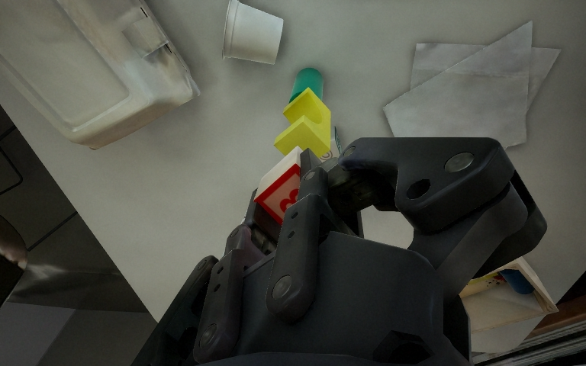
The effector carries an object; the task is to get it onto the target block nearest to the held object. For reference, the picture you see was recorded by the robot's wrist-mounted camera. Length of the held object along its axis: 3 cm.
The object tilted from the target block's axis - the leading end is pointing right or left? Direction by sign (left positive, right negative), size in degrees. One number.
+1
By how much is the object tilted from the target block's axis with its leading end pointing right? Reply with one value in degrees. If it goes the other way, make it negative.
-1
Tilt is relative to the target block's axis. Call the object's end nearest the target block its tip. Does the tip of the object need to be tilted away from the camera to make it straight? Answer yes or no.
no
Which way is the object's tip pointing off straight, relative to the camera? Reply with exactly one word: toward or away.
away
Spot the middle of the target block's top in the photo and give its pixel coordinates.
(301, 147)
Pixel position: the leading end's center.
(296, 179)
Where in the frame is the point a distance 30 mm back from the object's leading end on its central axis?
(294, 202)
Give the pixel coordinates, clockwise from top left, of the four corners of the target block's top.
(272, 145), (303, 121), (331, 149), (300, 171)
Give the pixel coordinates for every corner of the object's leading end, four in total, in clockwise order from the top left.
(261, 178), (297, 144), (332, 180), (295, 211)
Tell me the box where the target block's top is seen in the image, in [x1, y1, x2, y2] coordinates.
[272, 121, 331, 171]
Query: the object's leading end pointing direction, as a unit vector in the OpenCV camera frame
[0.04, -0.40, 0.92]
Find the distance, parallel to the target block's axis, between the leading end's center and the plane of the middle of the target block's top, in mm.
39 mm
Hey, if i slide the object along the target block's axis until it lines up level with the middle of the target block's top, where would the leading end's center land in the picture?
(301, 145)
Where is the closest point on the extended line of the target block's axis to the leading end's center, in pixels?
(296, 182)
